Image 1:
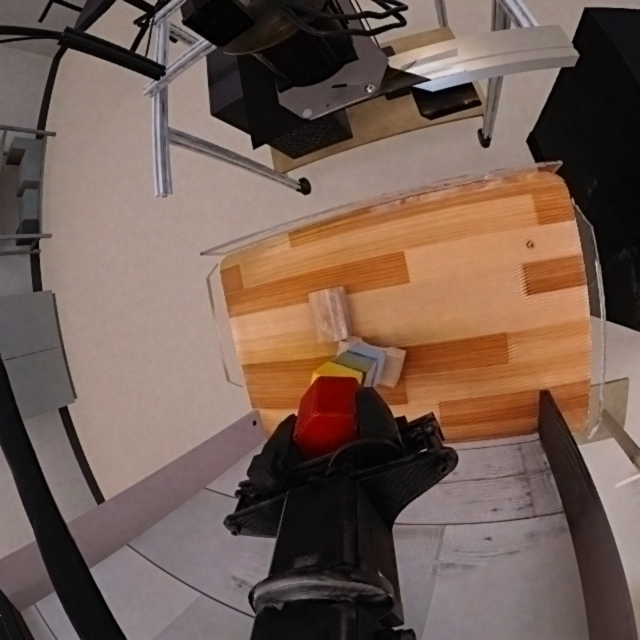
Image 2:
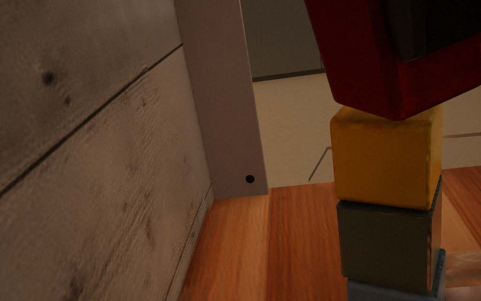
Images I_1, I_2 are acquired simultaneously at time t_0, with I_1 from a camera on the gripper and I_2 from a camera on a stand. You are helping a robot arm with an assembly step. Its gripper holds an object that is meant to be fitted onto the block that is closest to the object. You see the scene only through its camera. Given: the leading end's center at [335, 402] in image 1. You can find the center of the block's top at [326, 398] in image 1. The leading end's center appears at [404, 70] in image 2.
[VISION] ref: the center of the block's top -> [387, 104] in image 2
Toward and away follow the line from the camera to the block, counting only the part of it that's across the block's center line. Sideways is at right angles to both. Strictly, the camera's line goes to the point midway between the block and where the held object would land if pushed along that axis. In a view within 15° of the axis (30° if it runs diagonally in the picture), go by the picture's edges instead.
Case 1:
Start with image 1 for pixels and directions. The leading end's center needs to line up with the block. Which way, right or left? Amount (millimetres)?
6.1 mm left

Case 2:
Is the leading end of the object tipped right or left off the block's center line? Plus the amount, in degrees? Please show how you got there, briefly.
Leading end at [335, 402]
30 mm back along its center line: [335, 431]
If it were straight, that would be at [314, 424]
The difference has a component of 19.6 px right
At about 1.87 px/mm, that's 19.6 / 1.87 = 10.5 mm
Its back end leans asin(10.5 / 30) = 20° that way, so its leading end points left
So: 20° left

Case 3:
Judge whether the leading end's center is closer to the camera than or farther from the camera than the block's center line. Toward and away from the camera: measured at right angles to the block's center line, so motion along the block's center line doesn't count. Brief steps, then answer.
Image 1: leading end at [335, 402], block at [326, 398]
Image 2: leading end at [404, 70], block at [387, 104]
Let g be the gap along the axis, d the offset away from image 1's camera, and s the offset to the right in image 1
s ≈ 6.1 mm
In image 1 it looks -2.3 mm out along the axis: 0.54 g + 0.84 d - 0.02 s = -2.3
In image 2 it looks 9.2 mm out along the axis: 0.94 g + 0.22 d - 0.25 s = 9.2
Solving: g = 14.1 mm, d = -11.7 mm
So: Closer
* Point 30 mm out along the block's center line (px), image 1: [306, 417]
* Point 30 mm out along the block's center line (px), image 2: [384, 6]
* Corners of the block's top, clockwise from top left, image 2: [353, 91], [443, 91], [430, 122], [328, 119]
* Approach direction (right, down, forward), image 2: [0.16, 0.91, 0.39]
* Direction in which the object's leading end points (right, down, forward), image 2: [0.36, 0.69, 0.63]
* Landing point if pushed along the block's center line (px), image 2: [405, 118]
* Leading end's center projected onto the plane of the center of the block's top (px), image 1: [343, 394]

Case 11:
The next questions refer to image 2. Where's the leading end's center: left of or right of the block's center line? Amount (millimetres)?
5.0 mm right
